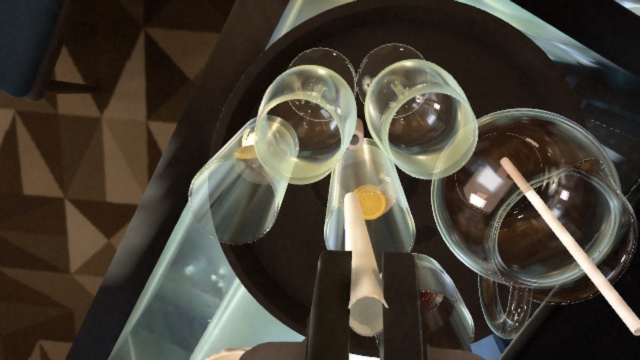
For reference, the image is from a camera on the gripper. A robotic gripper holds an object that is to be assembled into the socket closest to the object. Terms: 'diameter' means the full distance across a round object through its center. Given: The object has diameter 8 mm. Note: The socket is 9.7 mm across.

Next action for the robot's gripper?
Swing the object's tail end 13 degrees toward the bottom of the picture, pivoting on its leading end. Shift the object 1 mm to the right. Then guide it straight in.
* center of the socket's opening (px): [353, 139]
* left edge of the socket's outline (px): [347, 139]
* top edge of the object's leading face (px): [351, 192]
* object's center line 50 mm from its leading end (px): [353, 210]

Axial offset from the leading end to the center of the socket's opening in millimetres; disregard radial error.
Unclear from nearly end-on: probably 127 to 173 mm. A look from the side would help.
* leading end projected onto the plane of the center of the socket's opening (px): [352, 139]
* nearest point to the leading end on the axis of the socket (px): [352, 200]
